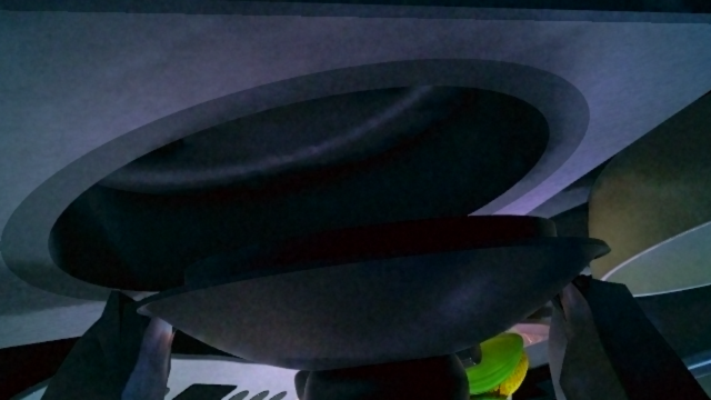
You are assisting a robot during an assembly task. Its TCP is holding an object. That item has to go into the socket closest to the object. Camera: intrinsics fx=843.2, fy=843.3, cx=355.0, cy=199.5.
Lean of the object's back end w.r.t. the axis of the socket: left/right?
Left
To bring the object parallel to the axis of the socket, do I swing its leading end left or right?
Left
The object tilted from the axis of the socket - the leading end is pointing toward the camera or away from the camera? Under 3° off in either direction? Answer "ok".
Toward
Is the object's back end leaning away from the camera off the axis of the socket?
Yes
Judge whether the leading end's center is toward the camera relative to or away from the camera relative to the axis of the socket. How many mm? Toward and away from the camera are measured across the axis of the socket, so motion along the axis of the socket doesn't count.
Away, 4 mm
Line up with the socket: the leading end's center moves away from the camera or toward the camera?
Toward
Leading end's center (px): [369, 252]
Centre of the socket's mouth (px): [308, 210]
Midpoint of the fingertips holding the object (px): [359, 289]
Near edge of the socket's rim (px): [272, 108]
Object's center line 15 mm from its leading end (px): [385, 370]
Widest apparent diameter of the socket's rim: 513 px
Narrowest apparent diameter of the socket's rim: 168 px
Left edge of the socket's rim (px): [67, 273]
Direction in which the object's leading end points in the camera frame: [-0.13, -0.98, 0.18]
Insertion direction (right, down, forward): [-0.25, -0.92, 0.31]
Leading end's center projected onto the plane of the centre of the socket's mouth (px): [357, 208]
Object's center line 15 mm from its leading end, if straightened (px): [400, 366]
